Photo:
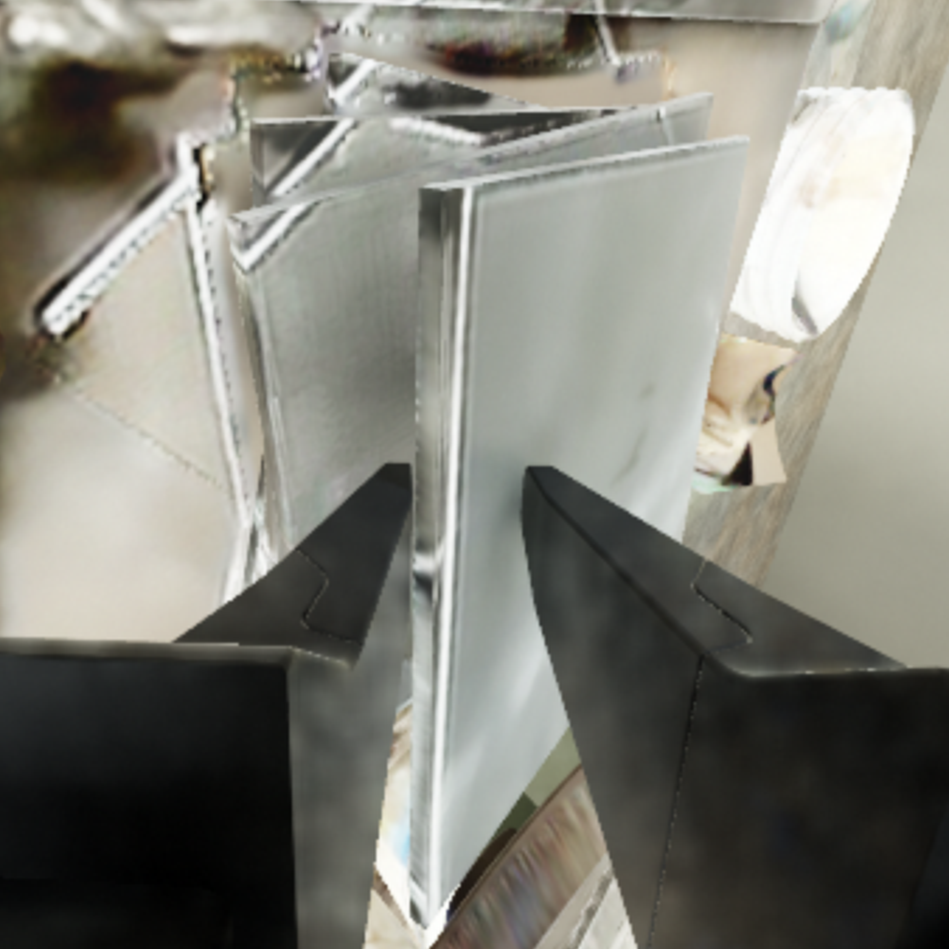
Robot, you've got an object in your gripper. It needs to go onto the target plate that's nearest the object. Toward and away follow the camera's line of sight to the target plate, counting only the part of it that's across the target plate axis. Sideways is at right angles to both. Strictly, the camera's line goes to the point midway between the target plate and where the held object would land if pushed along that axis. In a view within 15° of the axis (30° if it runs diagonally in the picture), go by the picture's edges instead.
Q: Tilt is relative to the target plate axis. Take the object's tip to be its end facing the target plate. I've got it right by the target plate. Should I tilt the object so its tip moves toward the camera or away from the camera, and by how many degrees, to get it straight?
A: Tip away from the camera, 7°
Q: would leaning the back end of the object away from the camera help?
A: no
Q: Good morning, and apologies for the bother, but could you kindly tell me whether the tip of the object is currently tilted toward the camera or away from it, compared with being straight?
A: Toward
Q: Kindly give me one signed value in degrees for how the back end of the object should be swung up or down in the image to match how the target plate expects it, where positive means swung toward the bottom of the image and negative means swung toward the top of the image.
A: +10°
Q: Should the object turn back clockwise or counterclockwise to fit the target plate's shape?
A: counterclockwise
